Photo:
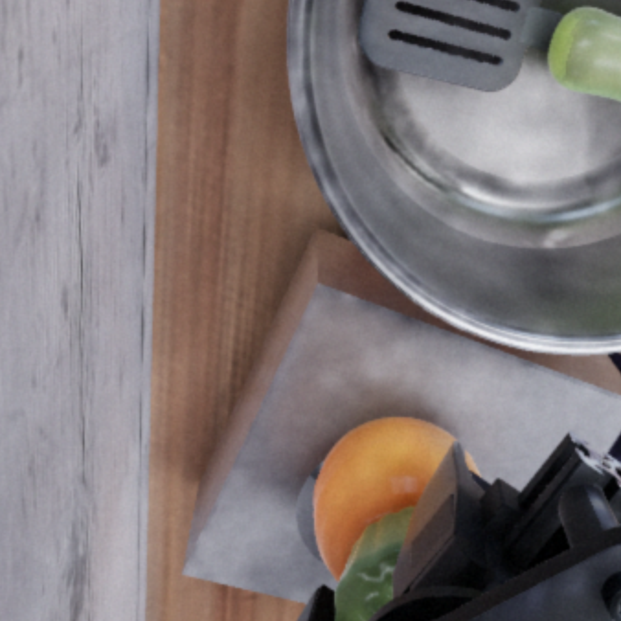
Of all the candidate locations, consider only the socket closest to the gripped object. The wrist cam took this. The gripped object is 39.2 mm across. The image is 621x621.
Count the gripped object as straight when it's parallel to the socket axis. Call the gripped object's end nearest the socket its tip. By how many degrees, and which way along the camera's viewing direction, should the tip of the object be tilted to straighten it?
8° toward the camera
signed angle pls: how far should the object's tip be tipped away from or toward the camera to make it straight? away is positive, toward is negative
-8°
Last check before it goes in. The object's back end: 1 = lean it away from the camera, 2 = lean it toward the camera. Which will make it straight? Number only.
1
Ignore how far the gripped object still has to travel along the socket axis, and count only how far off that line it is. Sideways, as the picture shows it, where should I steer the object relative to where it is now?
Further left
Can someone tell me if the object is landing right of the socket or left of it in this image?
It's landing right of it.
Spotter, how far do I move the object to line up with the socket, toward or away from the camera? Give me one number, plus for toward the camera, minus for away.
-9.4 mm
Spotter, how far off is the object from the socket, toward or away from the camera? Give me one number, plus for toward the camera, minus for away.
+9.4 mm
